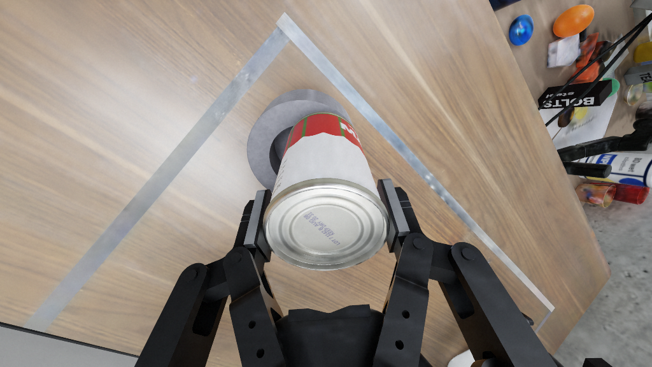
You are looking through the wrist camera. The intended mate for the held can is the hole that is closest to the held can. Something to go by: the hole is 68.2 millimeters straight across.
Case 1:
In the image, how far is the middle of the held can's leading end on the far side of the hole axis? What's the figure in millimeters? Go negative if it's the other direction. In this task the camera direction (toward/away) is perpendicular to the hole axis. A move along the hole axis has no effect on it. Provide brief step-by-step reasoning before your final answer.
Leading end at [323, 147], hole at [304, 159]
Gap along the axis ≈ 3.3 mm
Pushed straight in, it lands at [323, 146]
Its miss has a component of 13.7 px to the near side
Scale that way ≈ 0.96 px/mm
Offset = 13.7 / 0.96 = 14.3 mm
So: -14.3
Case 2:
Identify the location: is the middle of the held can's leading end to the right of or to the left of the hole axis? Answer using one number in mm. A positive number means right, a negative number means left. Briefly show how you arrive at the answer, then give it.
Leading end at [323, 147], hole at [304, 159]
Gap along the axis ≈ 3.3 mm
Pushed straight in, it lands at [323, 146]
Its miss has a component of 18.3 px right
Scale that way ≈ 1.06 px/mm
Offset = 18.3 / 1.06 = 17.3 mm
So: 17.3
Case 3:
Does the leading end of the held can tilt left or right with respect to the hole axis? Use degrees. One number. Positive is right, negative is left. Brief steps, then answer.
Leading end at [323, 147]
50 mm back along its center line: [324, 179]
If it were straight, that would be at [325, 177]
The difference has a component of 0.7 px left
At about 1.38 px/mm, that's 0.7 / 1.38 = 0.5 mm
Its back end leans asin(0.5 / 50) = 1° that way, so its leading end points right
So: 1
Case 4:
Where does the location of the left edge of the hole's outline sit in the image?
[268, 158]
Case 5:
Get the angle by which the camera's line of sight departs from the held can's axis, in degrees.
27°
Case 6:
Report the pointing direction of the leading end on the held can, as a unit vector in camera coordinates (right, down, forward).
[-0.03, -0.59, 0.81]
